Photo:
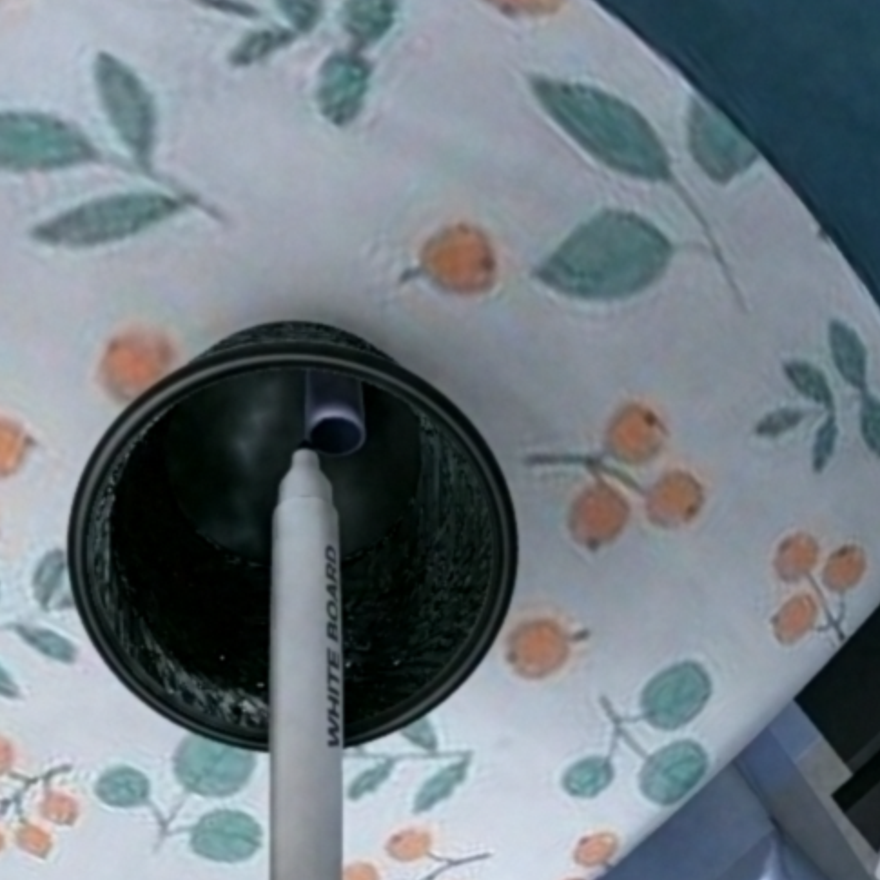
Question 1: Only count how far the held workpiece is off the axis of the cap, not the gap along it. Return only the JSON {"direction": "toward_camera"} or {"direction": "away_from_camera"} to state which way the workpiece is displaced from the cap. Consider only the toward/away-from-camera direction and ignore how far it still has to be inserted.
{"direction": "toward_camera"}
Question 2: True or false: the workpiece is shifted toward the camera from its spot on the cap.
True
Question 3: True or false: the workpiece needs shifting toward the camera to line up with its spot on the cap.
False
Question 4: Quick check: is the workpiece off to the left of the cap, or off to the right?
It's off to the left.
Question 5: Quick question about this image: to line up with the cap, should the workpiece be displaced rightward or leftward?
It should be displaced rightward.
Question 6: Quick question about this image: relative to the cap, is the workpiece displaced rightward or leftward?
It's displaced leftward.
